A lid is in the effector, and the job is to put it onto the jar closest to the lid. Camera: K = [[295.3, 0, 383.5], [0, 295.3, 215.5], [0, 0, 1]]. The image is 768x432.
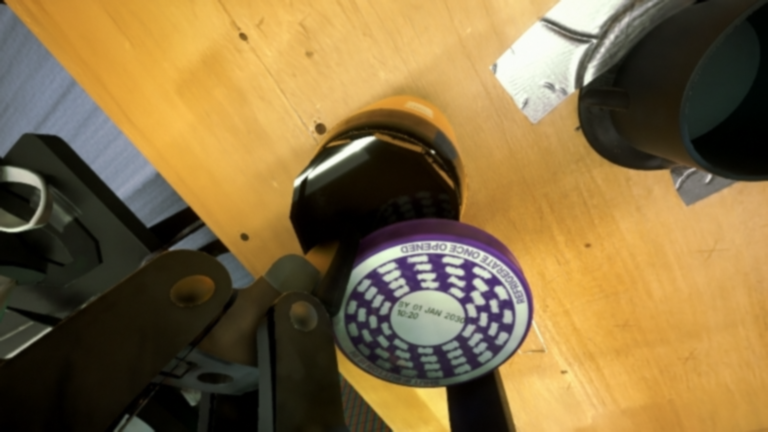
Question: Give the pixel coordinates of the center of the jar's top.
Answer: (371, 226)

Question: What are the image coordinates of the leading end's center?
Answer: (425, 304)

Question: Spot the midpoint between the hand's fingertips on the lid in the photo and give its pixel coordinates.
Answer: (407, 289)

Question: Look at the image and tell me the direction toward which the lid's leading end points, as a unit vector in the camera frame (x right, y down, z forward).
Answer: [0.04, -0.44, 0.90]

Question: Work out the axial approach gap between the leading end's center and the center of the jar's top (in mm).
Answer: 9 mm

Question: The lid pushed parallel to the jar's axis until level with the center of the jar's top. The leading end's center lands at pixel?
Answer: (426, 287)

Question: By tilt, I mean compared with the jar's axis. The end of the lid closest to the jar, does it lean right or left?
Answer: It leans left.

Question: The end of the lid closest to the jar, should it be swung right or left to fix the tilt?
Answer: It should be swung right.

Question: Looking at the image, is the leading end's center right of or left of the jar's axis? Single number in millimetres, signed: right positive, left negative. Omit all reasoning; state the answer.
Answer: 23

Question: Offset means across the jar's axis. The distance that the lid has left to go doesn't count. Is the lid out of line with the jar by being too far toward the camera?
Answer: No

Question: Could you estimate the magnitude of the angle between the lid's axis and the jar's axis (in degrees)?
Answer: 7°
